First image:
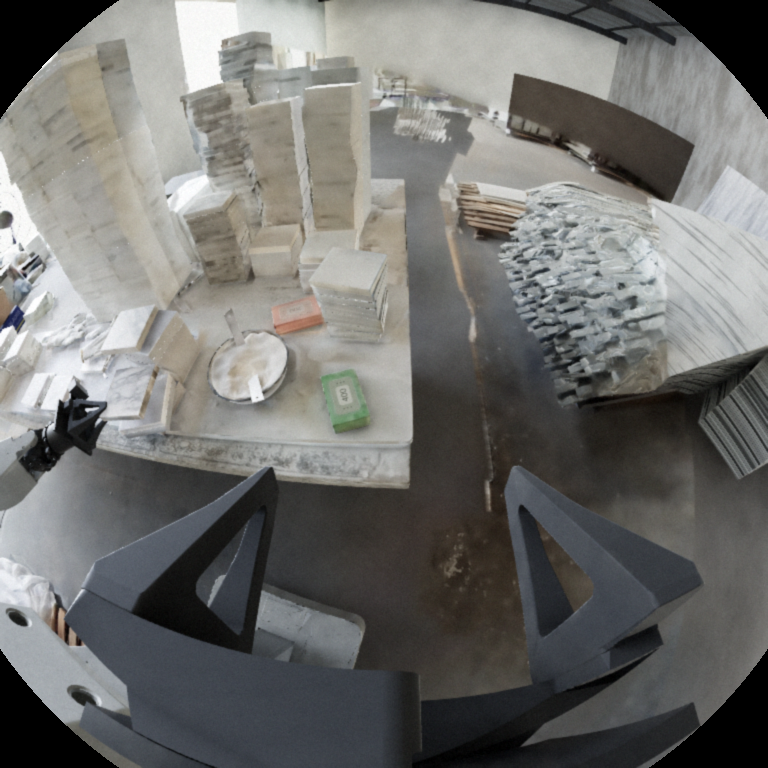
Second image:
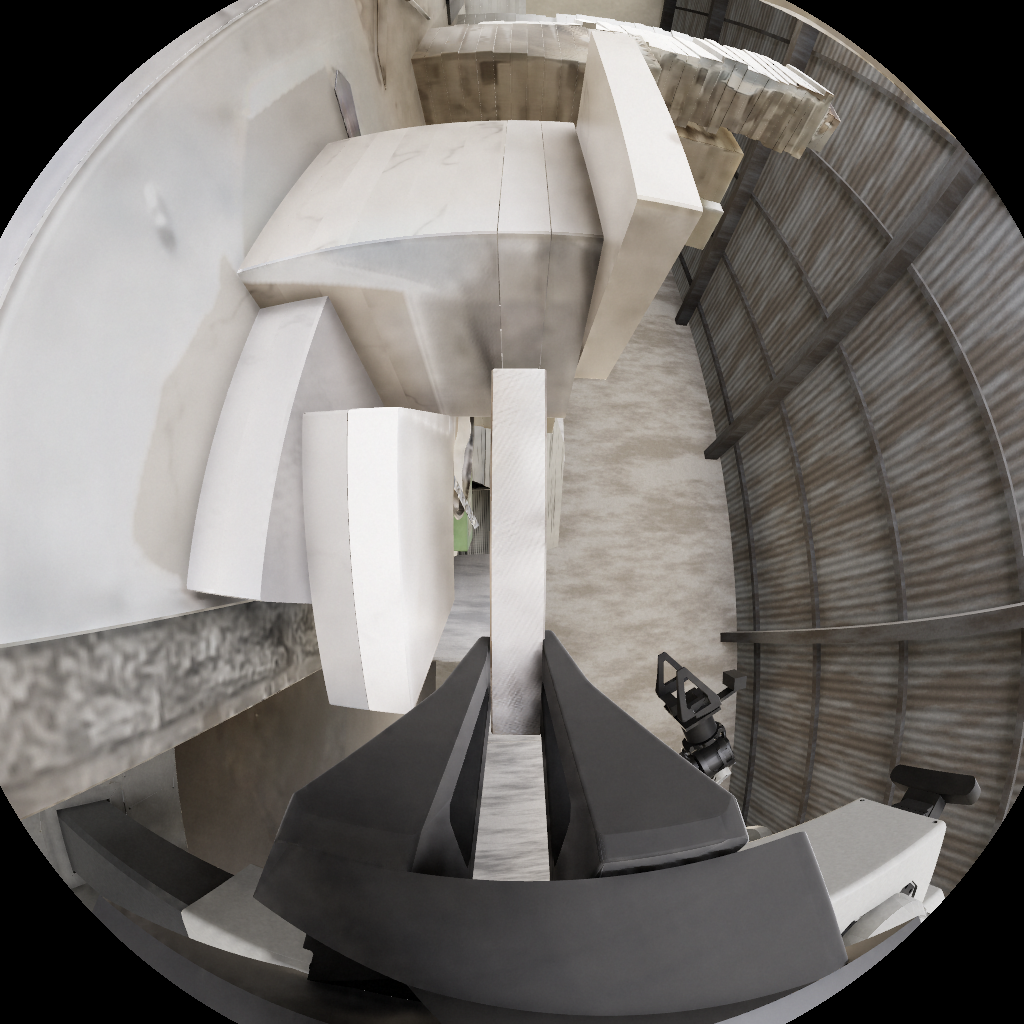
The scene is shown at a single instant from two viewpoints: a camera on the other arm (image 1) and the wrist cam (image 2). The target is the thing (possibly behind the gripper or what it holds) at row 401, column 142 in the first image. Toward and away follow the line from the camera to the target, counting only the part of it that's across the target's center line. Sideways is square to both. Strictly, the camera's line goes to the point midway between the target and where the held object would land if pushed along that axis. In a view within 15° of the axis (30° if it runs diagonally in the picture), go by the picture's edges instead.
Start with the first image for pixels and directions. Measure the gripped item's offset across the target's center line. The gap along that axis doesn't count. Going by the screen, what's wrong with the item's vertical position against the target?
It's low

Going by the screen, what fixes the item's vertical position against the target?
Bring it higher

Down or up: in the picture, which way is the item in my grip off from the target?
down

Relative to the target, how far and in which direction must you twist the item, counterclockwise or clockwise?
Twist it 10° counterclockwise.

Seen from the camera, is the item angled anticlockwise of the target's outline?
No

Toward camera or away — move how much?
5.6 mm toward the camera.

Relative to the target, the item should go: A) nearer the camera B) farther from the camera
A
